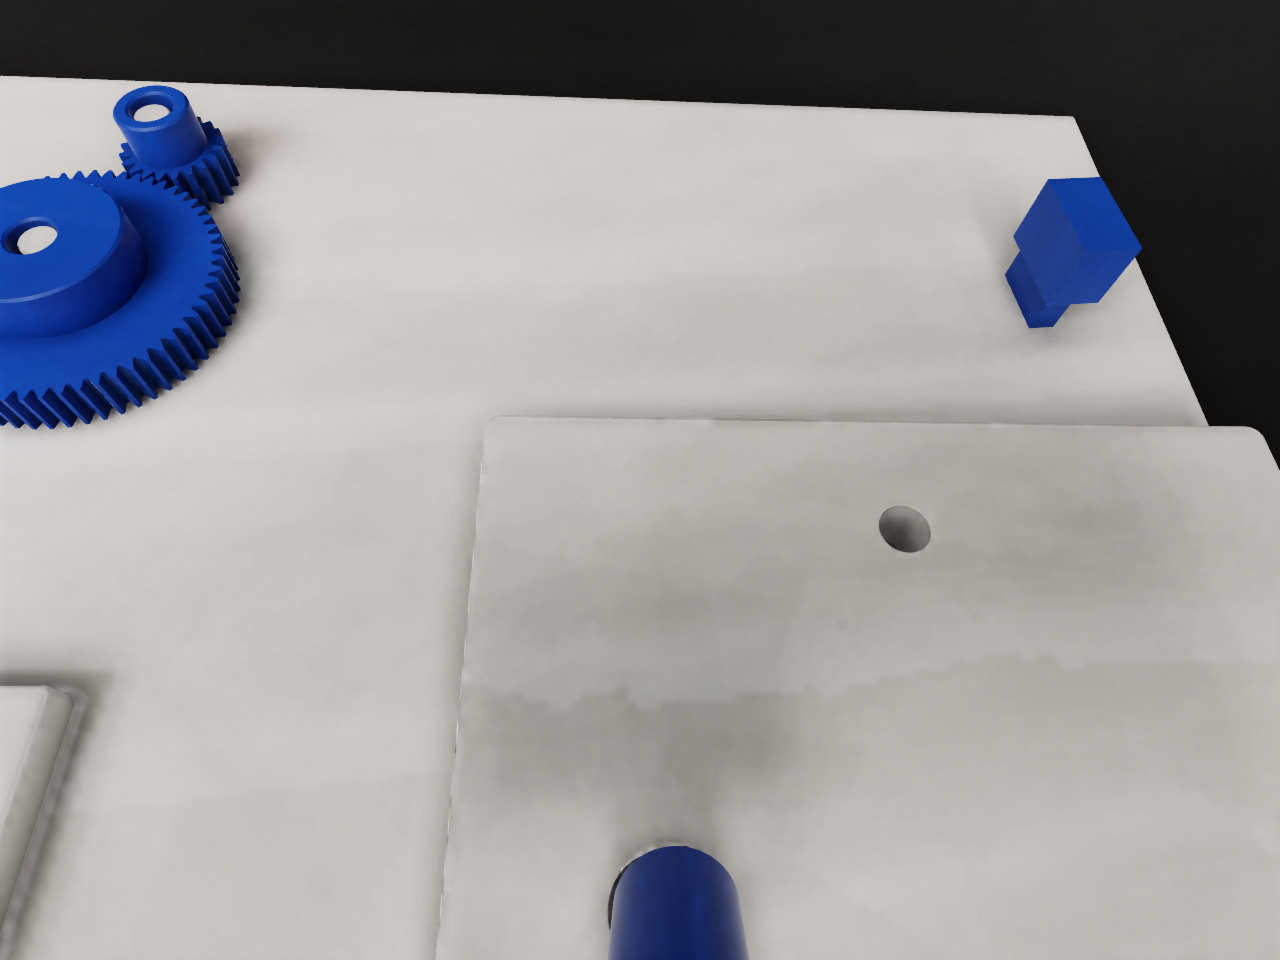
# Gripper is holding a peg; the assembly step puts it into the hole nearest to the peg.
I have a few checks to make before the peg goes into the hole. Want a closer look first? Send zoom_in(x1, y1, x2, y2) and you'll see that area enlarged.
zoom_in(600, 740, 820, 960)
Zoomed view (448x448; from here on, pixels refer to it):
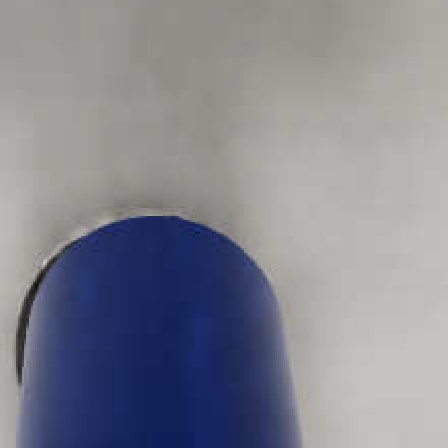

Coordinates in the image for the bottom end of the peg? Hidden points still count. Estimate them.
(155, 338)

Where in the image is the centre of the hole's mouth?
(142, 348)

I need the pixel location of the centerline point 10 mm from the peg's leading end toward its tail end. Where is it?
(158, 438)

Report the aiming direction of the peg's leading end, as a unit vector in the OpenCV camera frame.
[0.03, -0.03, 1.00]

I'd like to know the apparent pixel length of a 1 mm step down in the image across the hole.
16.9

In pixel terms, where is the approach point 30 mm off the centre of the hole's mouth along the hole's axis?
(193, 337)

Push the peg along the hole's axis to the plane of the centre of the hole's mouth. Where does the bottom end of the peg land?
(143, 341)

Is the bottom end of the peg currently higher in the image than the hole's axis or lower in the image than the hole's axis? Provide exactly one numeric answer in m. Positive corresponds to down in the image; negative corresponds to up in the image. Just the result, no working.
0.000

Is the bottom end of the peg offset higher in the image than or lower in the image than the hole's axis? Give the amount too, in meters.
0.000 m

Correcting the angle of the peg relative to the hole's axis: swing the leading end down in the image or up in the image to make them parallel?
down

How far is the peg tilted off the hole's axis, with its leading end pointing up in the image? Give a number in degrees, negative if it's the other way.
31.3

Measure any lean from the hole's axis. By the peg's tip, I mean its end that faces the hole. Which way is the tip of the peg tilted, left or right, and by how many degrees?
Right, 4.3 degrees
